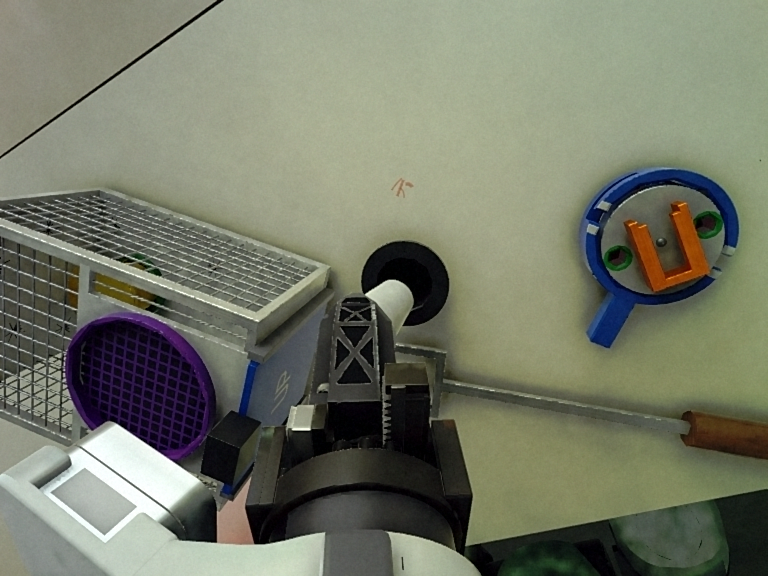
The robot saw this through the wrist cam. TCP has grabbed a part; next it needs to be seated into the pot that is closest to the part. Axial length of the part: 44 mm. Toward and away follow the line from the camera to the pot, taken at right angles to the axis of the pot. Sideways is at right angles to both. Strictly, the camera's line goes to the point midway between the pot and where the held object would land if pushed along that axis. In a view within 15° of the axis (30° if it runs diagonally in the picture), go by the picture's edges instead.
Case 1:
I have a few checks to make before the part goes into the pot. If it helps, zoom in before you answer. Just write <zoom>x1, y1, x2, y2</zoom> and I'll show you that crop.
<zoom>360, 240, 470, 350</zoom>
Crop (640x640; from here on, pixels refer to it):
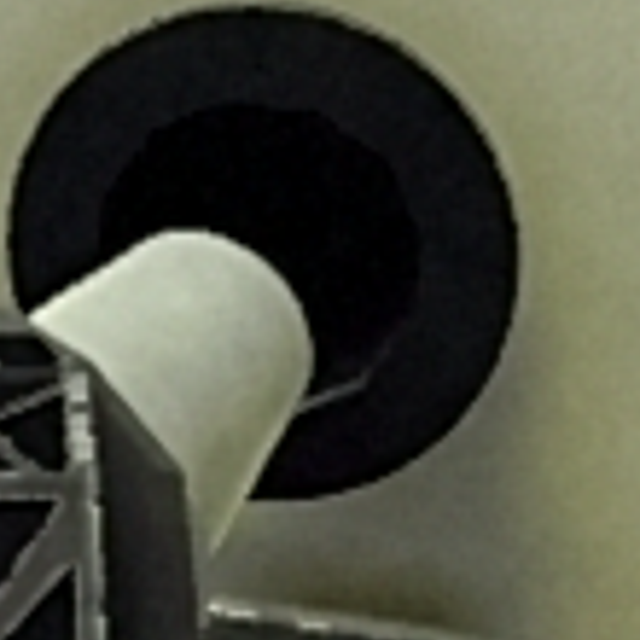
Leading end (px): (212, 329)
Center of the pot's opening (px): (257, 260)
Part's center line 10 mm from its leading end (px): (161, 384)
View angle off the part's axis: 41°
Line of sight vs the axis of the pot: 19°
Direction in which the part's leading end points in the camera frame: [0.47, -0.47, 0.75]
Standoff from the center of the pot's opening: 15 mm
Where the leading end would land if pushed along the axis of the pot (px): (242, 280)
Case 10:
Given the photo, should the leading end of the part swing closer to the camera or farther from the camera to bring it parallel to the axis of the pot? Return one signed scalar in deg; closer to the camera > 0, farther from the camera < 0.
-20
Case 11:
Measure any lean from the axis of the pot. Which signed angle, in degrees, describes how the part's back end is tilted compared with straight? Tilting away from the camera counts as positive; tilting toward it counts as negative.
+20°
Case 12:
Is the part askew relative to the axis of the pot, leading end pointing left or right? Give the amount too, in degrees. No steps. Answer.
Right, 8°
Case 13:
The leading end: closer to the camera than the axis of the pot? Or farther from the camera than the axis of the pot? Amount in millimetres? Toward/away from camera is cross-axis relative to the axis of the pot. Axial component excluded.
Farther, 3 mm
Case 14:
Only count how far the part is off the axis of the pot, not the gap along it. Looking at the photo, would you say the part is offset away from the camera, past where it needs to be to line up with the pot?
Yes
